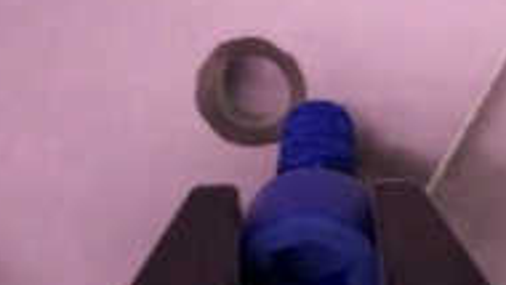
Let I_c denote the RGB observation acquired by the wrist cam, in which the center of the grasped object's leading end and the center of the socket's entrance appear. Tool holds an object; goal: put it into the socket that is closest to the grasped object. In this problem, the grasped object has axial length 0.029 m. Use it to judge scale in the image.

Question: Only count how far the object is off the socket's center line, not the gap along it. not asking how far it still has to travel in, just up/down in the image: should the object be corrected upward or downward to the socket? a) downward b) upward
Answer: b
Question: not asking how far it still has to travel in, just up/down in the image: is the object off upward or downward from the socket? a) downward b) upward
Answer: a
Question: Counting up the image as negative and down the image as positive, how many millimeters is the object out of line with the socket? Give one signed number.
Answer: +4.0 mm
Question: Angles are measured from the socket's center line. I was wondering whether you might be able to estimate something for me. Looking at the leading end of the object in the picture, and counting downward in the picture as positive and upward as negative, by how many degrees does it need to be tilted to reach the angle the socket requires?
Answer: +14°
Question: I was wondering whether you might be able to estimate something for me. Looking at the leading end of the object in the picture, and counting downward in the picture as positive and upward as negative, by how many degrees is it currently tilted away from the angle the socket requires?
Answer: -14°
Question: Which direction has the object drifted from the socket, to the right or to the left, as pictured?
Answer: It has drifted to the right.
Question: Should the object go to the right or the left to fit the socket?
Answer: It should go to the left.
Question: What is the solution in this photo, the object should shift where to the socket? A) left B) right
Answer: A
